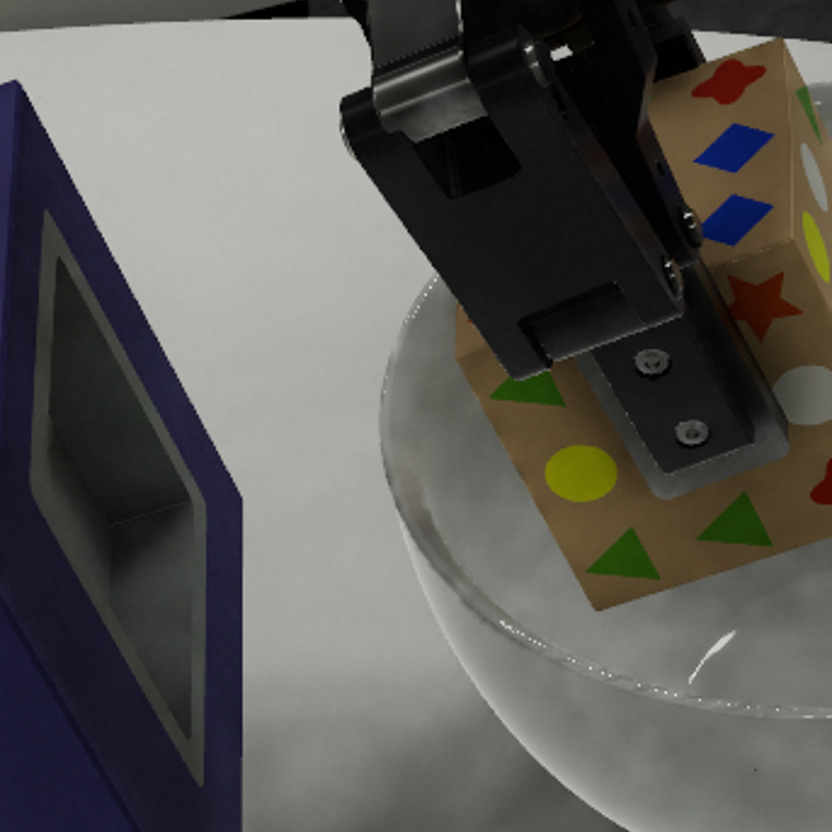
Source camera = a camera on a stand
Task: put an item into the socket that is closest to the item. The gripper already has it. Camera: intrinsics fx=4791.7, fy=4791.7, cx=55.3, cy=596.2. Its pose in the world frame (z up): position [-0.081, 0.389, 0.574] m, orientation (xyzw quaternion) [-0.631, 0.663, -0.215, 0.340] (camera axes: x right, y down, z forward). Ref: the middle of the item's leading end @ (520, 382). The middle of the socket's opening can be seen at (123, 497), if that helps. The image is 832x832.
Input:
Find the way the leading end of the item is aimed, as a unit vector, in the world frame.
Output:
[0.01, 0.96, -0.28]
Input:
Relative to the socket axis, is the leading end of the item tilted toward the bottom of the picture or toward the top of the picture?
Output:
down
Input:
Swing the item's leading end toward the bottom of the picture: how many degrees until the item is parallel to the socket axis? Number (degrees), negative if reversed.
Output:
-2
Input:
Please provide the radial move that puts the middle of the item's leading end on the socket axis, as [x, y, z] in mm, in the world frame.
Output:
[0.6, 0.0, 0.0]
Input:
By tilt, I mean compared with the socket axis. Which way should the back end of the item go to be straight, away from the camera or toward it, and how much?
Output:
Away from the camera, 2 degrees.
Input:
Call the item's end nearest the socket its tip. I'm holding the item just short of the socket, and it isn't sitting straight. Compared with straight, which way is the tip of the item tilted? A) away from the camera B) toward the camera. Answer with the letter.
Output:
A
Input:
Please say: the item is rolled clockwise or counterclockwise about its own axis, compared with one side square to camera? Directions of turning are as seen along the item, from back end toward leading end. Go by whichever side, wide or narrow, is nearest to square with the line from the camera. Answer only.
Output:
counterclockwise
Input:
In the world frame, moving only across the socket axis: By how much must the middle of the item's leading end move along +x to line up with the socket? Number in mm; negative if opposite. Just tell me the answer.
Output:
+0.6
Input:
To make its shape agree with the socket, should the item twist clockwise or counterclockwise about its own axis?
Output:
counterclockwise
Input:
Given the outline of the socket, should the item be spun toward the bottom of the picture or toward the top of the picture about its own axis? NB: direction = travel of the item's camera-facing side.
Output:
down
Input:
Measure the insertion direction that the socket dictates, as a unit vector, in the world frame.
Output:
[0.00, 0.98, -0.22]
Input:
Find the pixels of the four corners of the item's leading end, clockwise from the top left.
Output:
(451, 150), (583, 403), (590, 617), (450, 358)
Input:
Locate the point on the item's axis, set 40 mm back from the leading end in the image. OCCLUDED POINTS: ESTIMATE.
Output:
(766, 298)
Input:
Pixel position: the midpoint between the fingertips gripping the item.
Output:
(724, 357)
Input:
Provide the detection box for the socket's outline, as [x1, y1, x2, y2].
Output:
[44, 248, 194, 747]
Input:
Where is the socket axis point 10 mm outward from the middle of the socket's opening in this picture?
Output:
(181, 480)
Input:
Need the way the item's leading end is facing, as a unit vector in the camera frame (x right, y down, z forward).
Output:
[-0.89, 0.30, 0.33]
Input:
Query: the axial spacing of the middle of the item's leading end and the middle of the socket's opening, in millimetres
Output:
66.2 mm
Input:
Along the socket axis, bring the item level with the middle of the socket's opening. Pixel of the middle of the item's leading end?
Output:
(123, 499)
